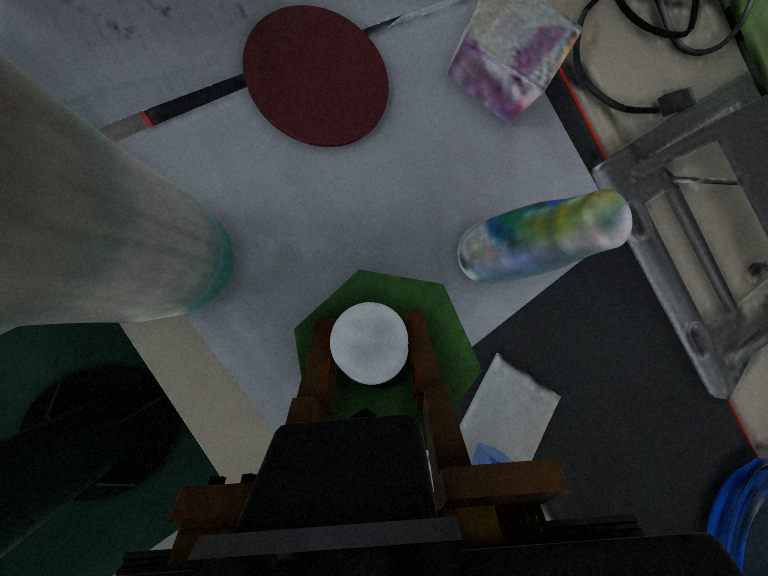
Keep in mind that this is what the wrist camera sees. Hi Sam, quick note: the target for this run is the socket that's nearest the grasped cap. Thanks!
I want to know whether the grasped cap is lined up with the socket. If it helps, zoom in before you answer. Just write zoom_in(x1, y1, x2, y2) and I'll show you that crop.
zoom_in(320, 290, 470, 440)
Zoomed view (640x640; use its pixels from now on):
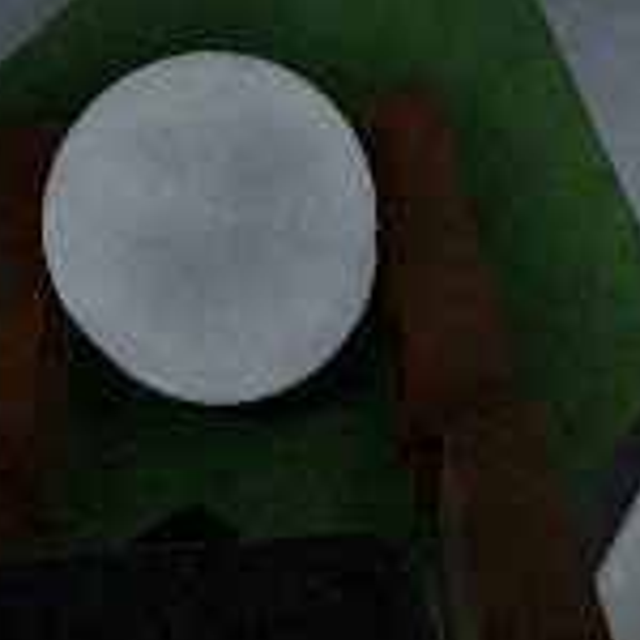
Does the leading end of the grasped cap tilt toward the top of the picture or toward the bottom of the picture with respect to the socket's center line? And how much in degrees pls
3.8 deg up
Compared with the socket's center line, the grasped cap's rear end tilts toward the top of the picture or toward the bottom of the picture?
Down
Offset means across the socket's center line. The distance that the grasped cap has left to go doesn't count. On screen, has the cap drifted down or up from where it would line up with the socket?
Down
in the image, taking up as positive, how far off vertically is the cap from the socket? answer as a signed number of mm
-1.1 mm
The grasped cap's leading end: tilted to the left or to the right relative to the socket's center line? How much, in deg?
1.1 deg left
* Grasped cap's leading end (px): [222, 241]
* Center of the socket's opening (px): [267, 249]
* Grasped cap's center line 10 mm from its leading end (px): [212, 220]
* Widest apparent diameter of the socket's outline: 328 px
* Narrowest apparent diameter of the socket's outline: 320 px
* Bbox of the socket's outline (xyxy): [107, 96, 431, 421]
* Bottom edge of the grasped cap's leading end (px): [220, 404]
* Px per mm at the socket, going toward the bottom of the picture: 9.5
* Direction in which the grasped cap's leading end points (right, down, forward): [0.05, 0.39, 0.92]
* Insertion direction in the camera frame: [0.07, 0.45, 0.89]
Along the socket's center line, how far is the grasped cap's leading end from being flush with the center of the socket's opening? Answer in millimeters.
Hard to tell from nearly end-on: about 2 to 15 mm. A look from the side would help.
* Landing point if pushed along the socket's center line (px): [230, 260]
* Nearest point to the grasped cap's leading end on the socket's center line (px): [262, 229]
